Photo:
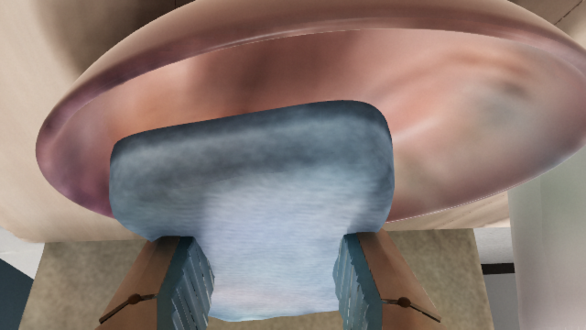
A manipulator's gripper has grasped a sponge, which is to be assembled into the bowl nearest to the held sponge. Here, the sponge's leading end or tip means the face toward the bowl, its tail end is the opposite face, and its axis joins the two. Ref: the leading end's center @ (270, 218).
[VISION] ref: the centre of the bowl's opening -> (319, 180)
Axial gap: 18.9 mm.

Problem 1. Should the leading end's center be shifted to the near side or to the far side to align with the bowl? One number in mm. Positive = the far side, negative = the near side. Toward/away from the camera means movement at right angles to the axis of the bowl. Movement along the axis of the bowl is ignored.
+18.2
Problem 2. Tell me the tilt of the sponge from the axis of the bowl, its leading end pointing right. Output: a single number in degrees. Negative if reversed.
+1
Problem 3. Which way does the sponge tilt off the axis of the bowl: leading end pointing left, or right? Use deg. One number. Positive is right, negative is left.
+1
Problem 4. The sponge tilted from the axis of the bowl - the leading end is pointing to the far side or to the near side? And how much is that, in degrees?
12 degrees to the far side
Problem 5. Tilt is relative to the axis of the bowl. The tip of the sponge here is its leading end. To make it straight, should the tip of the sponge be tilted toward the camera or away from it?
The tip should be tilted 12° toward the camera.
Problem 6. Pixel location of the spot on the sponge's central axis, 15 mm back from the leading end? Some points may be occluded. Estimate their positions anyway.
(271, 258)
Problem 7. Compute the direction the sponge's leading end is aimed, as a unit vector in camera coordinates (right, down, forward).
[-0.06, -0.85, 0.53]
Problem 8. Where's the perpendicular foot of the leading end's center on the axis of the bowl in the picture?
(324, 225)
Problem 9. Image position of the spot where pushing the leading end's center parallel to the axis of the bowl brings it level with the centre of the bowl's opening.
(267, 169)
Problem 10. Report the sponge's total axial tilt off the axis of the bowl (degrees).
12
